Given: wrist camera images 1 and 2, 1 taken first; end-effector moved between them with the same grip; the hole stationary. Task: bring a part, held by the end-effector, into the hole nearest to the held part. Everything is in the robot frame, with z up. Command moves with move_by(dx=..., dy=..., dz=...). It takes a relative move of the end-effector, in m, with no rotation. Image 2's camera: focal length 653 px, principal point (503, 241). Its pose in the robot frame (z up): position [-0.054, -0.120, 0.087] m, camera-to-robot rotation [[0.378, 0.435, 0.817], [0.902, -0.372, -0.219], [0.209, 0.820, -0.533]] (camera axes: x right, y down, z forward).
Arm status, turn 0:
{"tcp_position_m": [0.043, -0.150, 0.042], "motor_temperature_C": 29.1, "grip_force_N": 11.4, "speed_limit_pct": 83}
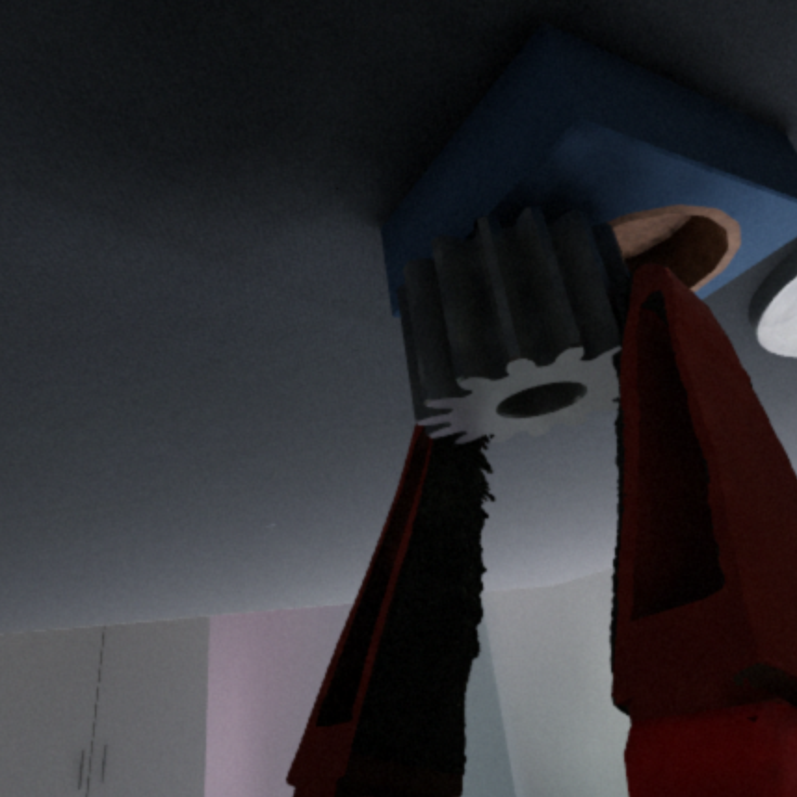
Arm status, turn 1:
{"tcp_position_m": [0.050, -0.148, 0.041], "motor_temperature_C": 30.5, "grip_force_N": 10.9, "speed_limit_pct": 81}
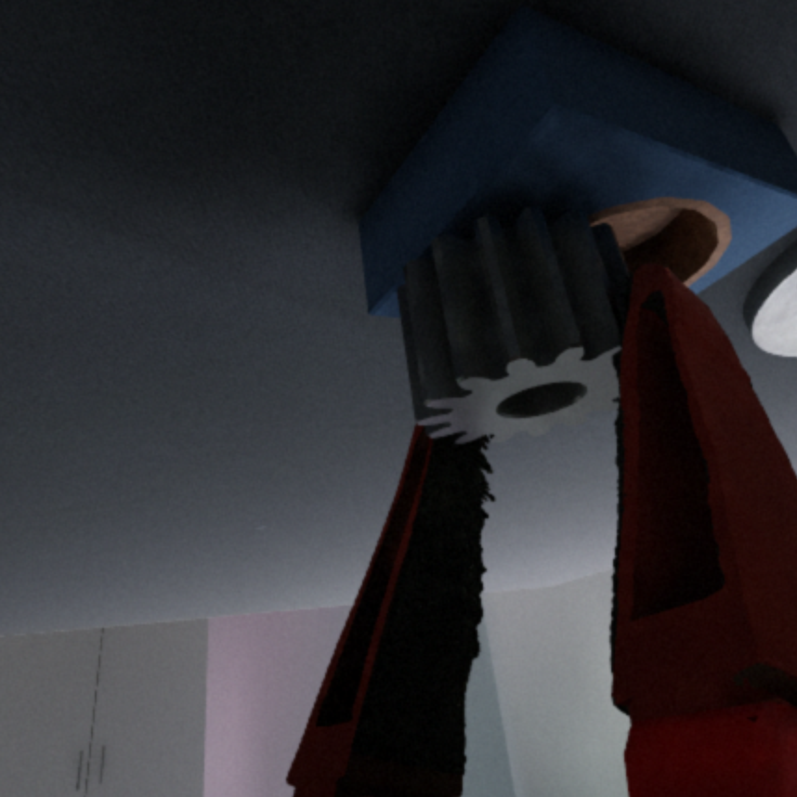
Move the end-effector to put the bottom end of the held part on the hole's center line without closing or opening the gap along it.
move_by(dx=0.022, dy=0.018, dz=0.000)
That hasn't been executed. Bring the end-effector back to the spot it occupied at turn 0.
move_by(dx=-0.007, dy=-0.002, dz=0.001)
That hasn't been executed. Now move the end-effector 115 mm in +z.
move_by(dx=0.000, dy=0.000, dz=0.115)
